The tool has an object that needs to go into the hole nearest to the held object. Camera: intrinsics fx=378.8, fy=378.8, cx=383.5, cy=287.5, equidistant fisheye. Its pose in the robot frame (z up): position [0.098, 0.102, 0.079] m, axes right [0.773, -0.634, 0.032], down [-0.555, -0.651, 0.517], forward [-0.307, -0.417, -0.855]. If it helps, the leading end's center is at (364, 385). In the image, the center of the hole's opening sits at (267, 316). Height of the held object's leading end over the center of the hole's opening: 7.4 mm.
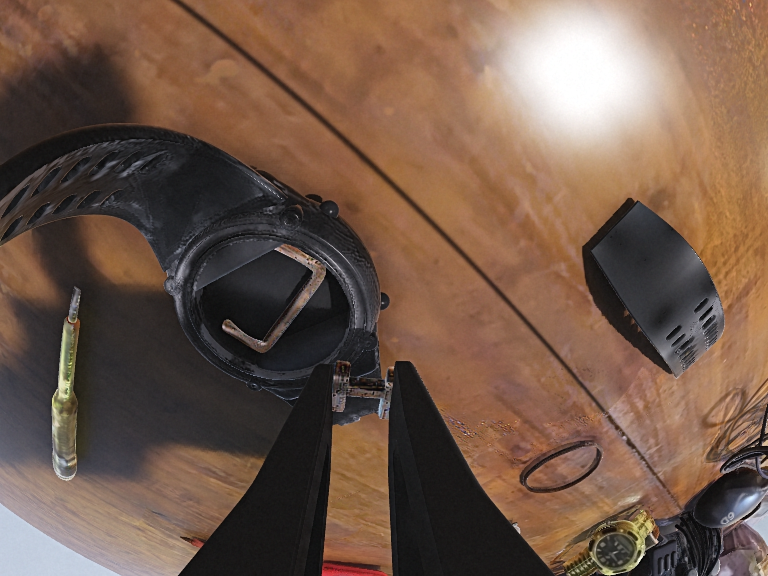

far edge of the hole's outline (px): (263, 375)
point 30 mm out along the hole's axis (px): (228, 428)
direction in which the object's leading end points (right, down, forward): [-0.03, -0.52, 0.85]
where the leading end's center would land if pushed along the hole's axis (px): (365, 362)
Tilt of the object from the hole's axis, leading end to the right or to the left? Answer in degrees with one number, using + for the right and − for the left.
0.3
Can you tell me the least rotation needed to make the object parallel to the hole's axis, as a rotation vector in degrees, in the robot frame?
[0, 0, 0]
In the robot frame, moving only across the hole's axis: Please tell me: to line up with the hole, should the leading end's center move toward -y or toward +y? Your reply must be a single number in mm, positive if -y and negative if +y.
-23
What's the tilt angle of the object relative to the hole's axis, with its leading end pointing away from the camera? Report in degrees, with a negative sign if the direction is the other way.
-0.2
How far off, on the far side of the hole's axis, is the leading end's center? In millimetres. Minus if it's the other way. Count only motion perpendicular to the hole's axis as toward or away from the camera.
8
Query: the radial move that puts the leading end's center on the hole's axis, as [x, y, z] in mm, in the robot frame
[-7.6, 23.3, 0.0]
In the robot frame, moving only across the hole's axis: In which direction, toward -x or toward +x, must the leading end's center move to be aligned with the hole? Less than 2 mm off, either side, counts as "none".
-x
